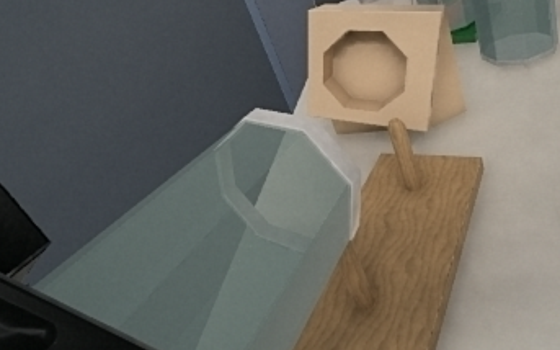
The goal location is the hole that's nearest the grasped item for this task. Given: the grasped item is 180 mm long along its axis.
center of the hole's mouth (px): x=362, y=71
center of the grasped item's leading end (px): x=288, y=178
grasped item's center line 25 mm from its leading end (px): x=265, y=206
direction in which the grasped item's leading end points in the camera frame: [0.52, -0.41, 0.75]
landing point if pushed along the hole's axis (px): x=368, y=77
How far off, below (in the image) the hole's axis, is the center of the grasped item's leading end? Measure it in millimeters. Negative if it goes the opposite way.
4.7
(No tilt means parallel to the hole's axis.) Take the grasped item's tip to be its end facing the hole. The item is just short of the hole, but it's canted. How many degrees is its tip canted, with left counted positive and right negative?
-5°
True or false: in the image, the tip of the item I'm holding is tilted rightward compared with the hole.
True
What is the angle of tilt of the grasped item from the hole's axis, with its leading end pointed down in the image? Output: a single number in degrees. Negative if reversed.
-6
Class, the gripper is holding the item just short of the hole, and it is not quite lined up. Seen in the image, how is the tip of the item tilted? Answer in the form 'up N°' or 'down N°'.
up 6°
